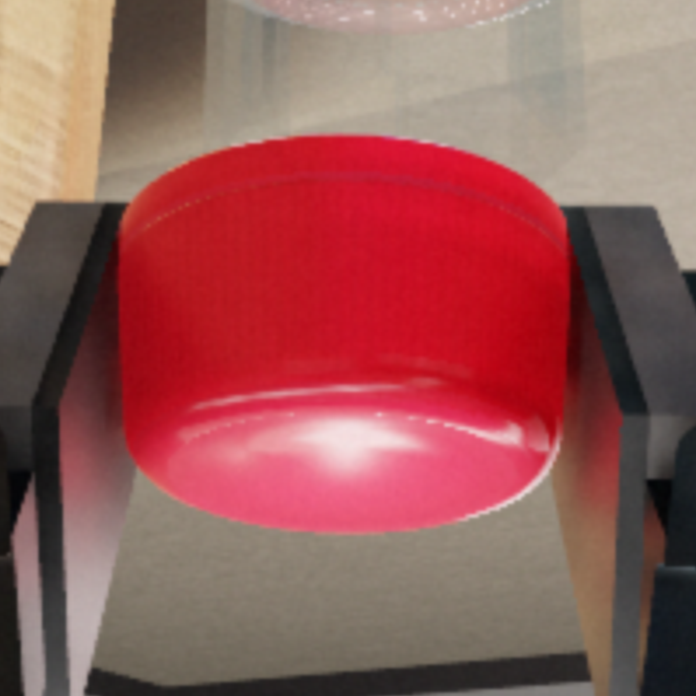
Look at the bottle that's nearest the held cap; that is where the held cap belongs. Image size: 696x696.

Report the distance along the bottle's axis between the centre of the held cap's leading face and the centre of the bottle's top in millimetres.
3.7 mm

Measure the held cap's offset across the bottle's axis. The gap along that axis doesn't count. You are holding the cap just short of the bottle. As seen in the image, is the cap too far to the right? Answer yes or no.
No

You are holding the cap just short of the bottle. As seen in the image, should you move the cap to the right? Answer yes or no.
Yes

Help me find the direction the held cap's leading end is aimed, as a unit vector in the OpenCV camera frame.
[0.03, -0.86, 0.50]

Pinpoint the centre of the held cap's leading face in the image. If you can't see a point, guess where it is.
(343, 235)

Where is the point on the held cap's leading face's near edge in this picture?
(340, 129)

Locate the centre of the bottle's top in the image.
(393, 149)

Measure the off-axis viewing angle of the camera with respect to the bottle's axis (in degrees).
67°

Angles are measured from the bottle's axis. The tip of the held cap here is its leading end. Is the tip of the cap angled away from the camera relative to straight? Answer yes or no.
yes

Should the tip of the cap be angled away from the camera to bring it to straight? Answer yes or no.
no

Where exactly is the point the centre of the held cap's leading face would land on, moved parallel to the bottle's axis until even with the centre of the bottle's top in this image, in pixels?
(343, 186)

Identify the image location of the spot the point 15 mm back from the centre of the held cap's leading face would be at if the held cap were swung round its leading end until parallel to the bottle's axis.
(342, 441)

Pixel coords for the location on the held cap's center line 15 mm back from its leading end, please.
(342, 435)

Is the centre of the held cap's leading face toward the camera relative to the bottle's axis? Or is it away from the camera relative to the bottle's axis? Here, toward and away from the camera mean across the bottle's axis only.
away

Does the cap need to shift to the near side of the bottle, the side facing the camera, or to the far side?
near
